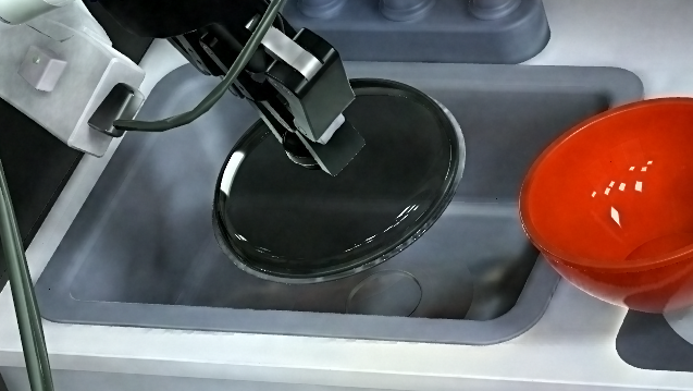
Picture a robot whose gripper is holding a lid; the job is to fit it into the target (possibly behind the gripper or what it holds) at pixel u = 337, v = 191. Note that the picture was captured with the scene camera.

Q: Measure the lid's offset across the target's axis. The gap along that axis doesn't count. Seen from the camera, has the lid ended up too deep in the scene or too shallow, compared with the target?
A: Too shallow

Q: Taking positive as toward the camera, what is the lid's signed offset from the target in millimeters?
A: +11.0 mm

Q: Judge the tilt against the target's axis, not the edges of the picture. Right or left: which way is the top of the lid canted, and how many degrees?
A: Left, 5 degrees

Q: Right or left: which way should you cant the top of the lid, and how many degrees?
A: Right, 5 degrees

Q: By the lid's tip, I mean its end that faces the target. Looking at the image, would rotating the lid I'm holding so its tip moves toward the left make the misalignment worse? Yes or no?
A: No

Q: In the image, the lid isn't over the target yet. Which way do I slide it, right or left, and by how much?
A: Left, 1.6 mm

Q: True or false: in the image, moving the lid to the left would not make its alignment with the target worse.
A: True

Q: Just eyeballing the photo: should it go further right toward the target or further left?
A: It should go further left.

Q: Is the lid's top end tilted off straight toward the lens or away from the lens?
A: Toward the lens, 5 degrees.

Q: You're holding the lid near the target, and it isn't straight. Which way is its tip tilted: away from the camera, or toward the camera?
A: away

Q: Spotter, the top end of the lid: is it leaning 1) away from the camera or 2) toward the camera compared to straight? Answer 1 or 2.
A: 2
